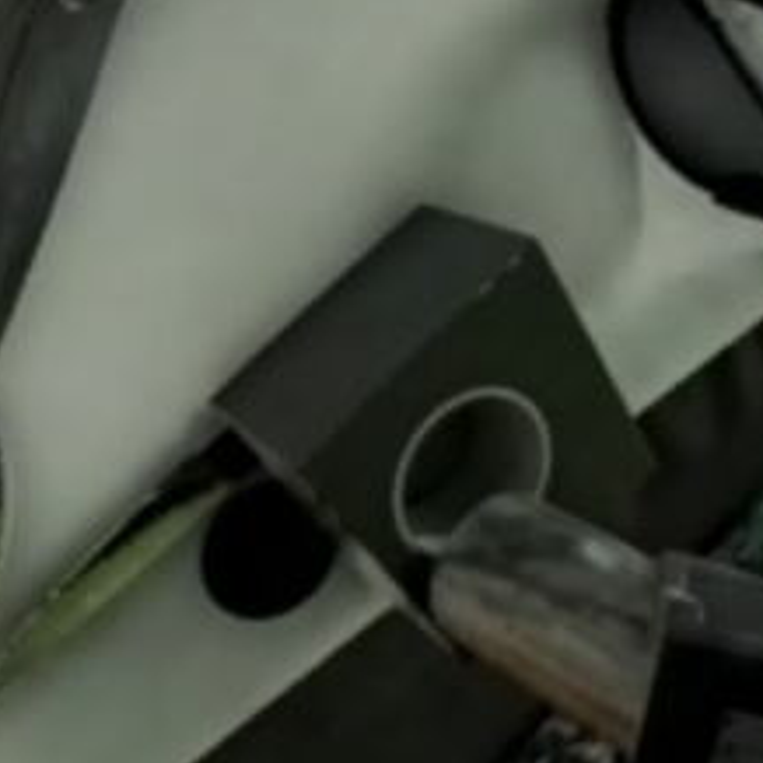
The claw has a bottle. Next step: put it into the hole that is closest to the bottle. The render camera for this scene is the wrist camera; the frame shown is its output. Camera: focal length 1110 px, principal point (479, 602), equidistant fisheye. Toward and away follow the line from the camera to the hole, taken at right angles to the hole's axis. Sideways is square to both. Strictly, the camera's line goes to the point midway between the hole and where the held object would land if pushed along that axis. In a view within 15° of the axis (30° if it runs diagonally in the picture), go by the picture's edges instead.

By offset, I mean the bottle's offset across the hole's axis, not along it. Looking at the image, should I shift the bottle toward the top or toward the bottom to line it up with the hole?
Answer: Shift it toward the top of the image.
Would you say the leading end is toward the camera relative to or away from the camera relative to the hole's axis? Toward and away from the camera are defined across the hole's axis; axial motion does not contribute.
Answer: Away
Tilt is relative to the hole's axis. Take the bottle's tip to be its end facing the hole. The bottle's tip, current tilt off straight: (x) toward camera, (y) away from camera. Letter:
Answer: x
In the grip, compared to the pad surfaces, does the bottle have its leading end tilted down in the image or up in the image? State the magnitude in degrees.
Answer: 0°
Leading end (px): (493, 568)
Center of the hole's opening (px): (475, 478)
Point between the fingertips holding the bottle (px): (676, 643)
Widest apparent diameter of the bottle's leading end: 163 px
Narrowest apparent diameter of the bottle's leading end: 103 px
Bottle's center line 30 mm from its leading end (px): (605, 635)
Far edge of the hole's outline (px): (525, 514)
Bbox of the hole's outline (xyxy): [401, 395, 544, 557]
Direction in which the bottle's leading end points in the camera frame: [-0.66, -0.42, 0.63]
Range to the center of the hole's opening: 20.9 cm
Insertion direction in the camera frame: [-0.57, -0.44, 0.69]
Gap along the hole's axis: 3 mm
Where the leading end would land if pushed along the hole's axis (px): (486, 562)
